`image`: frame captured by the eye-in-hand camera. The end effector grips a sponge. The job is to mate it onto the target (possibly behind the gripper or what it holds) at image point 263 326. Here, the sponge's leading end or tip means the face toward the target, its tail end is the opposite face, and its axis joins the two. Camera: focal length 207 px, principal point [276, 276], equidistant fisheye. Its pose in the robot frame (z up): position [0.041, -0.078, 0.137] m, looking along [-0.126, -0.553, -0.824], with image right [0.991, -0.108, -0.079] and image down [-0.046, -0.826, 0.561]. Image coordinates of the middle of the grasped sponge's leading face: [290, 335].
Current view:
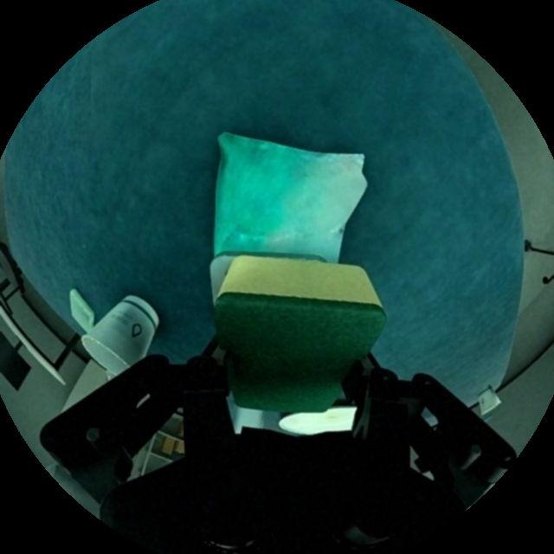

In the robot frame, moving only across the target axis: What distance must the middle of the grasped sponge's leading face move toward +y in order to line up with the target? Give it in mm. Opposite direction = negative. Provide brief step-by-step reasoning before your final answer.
Move to the right ≈ -17.4 mm, along [0.98, -0.18, 0.00]
Move further from the camera ≈ 5.1 mm, along [-0.18, -0.98, 0.00]
y: -17.4 × -0.18 + 5.1 × -0.98 = -1.9 mm
Answer: -1.9
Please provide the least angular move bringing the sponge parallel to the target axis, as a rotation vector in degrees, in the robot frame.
[0, -1, 0]
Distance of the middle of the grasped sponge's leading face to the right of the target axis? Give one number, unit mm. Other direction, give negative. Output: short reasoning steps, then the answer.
Leading end at [290, 335], target at [263, 326]
Gap along the axis ≈ 9.5 mm
Pushed straight on, it lands at [290, 324]
Its miss has a component of 26.9 px to the right
Scale that way ≈ 1.55 px/mm
Offset = 26.9 / 1.55 = 17.4 mm
Answer: +17.4
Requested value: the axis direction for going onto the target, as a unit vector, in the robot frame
[0.00, 0.00, -1.00]
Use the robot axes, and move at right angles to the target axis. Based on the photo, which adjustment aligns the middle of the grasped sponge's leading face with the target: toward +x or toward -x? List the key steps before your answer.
Move to the right ≈ -17.4 mm, along [0.98, -0.18, 0.00]
Move further from the camera ≈ 5.1 mm, along [-0.18, -0.98, 0.00]
x: -17.4 × 0.98 + 5.1 × -0.18 = -18.0 mm
Answer: -x
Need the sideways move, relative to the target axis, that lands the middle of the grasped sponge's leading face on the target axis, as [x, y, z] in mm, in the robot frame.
[-18.0, -1.9, 0.0]
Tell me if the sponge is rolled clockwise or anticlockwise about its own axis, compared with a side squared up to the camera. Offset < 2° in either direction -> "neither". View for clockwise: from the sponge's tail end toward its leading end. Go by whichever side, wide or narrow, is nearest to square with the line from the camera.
clockwise
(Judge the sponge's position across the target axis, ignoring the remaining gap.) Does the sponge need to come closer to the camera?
No.
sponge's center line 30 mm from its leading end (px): [288, 379]
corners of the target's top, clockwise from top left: [201, 251], [334, 262], [304, 370], [222, 361]
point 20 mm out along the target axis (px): [259, 351]
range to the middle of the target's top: 13.7 cm
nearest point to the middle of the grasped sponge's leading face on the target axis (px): [261, 337]
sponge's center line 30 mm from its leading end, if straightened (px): [288, 379]
